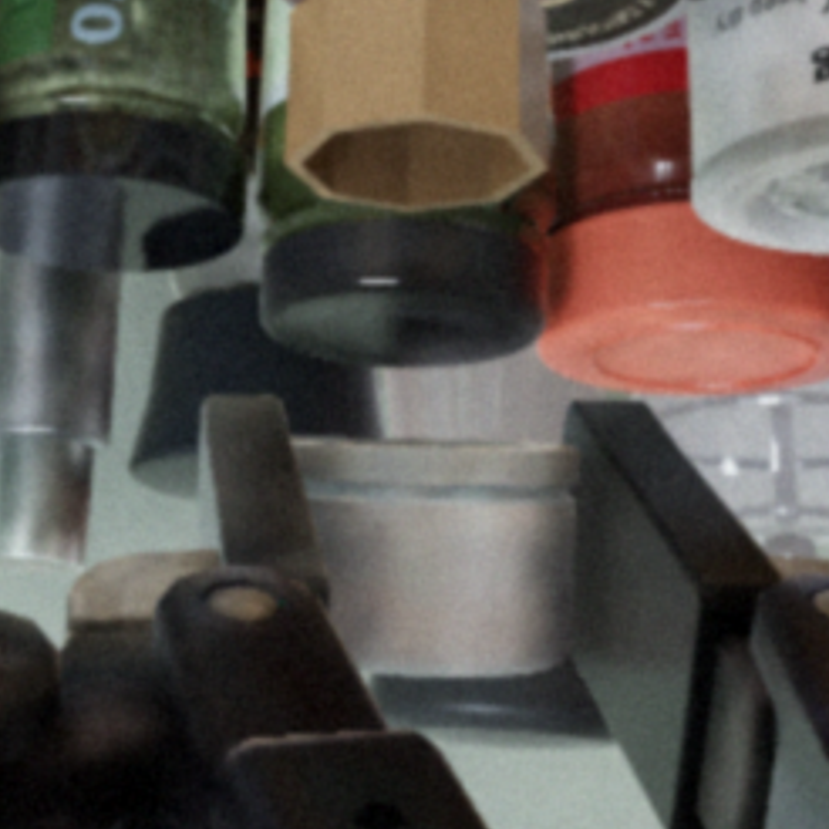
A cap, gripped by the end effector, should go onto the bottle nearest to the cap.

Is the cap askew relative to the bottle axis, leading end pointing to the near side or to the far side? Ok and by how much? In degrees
near side, 15.2°
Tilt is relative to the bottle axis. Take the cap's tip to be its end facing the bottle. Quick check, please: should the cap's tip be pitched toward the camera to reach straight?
No
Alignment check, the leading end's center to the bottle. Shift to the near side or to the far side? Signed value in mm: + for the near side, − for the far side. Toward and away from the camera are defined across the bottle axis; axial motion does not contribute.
1.8
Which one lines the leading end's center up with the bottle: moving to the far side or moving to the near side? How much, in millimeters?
near side, 1.8 mm
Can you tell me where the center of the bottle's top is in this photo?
(414, 167)
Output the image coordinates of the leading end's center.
(413, 442)
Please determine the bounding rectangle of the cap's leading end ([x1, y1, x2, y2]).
[249, 437, 583, 448]
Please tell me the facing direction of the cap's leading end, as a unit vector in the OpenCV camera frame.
[0.02, -1.00, 0.07]
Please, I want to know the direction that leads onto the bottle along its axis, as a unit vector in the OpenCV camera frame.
[0.08, -0.94, 0.32]
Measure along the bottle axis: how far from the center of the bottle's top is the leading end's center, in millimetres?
26.6 mm
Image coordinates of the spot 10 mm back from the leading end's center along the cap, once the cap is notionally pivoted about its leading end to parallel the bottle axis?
(411, 550)
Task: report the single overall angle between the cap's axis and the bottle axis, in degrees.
15.2°
